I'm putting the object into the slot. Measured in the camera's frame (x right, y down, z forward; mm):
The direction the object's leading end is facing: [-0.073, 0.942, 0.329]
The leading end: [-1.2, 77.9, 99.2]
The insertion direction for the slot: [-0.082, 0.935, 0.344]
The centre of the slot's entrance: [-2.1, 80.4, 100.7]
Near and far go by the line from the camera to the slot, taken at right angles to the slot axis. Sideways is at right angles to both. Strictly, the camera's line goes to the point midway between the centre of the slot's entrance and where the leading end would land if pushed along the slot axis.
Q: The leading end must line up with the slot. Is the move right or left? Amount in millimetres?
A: left, 0.7 mm
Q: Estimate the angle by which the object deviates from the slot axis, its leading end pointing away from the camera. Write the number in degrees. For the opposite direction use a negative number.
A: -0.9
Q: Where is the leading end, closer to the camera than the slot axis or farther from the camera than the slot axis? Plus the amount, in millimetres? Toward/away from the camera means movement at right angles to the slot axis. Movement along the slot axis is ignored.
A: closer, 0.5 mm
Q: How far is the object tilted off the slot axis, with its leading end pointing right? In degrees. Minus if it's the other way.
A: 0.7
